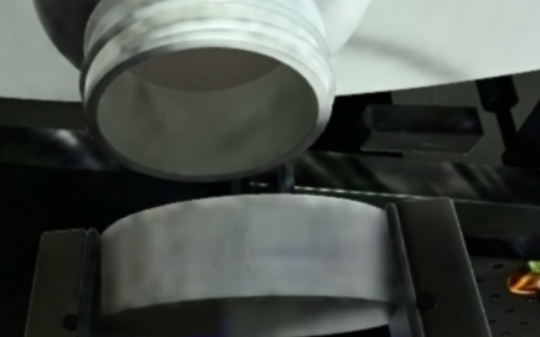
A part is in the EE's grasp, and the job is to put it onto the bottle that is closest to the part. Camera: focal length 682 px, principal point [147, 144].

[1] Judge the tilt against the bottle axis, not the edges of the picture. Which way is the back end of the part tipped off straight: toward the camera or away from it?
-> The back end is tipped away from the camera.

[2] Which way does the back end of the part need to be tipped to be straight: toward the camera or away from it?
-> The back end needs to be tipped toward the camera.

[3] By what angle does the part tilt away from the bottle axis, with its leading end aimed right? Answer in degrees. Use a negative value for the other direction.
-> 0

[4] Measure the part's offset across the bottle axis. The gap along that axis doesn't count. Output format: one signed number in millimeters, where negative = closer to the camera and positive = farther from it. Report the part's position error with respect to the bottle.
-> 6.4

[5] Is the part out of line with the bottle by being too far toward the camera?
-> No

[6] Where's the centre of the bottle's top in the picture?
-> [205, 121]

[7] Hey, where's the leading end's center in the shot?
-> [245, 239]

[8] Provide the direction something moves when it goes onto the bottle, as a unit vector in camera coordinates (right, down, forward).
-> [0.01, -0.83, 0.55]

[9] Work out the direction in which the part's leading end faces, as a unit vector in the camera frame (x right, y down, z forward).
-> [-0.01, -0.92, 0.38]

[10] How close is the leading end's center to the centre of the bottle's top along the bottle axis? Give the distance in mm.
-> 15.7 mm

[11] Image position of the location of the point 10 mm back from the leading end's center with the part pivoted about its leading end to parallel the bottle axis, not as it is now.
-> [250, 310]
